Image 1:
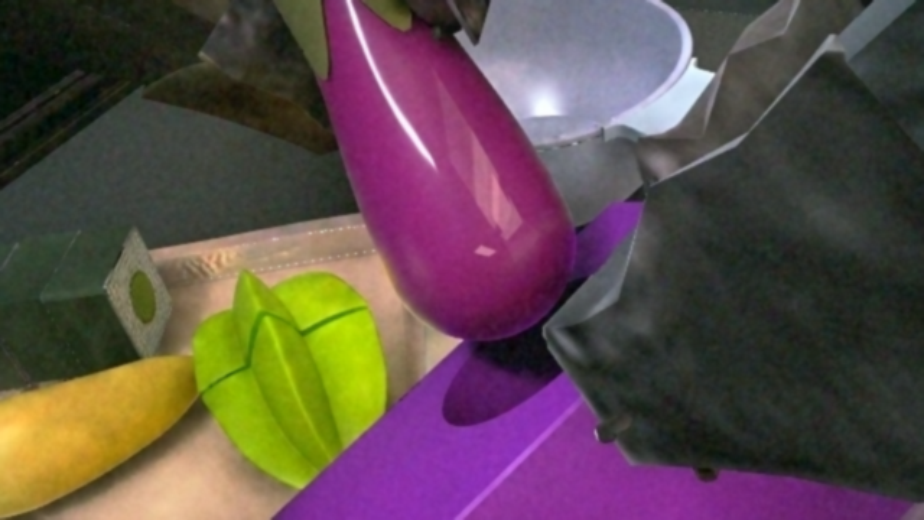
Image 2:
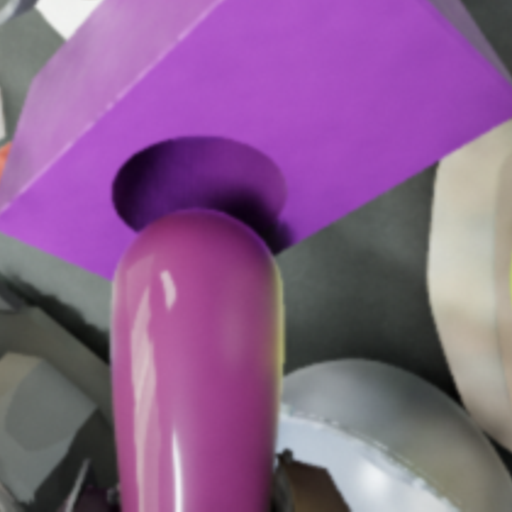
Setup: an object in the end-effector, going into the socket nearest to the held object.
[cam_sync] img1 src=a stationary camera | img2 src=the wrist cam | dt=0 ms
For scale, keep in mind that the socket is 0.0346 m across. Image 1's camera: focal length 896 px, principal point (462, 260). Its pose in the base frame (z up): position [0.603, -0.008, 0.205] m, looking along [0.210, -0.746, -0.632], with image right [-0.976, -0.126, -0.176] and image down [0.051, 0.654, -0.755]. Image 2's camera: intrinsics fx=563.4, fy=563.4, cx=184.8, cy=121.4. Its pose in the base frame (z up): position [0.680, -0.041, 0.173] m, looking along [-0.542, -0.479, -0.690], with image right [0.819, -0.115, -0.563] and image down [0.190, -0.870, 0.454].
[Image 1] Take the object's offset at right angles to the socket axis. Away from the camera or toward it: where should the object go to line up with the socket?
Toward it
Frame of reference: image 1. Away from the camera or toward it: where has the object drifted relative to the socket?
Away from it
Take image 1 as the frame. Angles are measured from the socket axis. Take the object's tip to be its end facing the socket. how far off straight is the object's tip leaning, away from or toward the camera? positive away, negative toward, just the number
-15.1°
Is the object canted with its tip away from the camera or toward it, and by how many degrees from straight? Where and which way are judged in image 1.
Tip toward the camera, 15.1°
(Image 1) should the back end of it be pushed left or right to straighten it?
left
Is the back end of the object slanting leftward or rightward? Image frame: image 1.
It slants rightward.
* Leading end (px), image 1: (523, 330)
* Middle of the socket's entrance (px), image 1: (526, 347)
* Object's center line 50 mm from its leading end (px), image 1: (382, 57)
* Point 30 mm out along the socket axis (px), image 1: (407, 205)
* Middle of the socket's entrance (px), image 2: (199, 198)
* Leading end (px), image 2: (197, 212)
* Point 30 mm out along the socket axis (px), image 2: (201, 345)
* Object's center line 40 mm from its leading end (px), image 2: (196, 446)
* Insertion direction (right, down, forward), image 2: [0.01, -0.68, 0.73]
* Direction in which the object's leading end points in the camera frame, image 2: [0.01, -0.89, 0.46]
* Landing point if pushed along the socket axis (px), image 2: (197, 204)
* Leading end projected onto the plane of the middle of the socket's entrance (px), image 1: (531, 339)
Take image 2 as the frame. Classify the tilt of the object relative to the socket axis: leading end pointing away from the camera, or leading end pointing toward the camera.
Toward
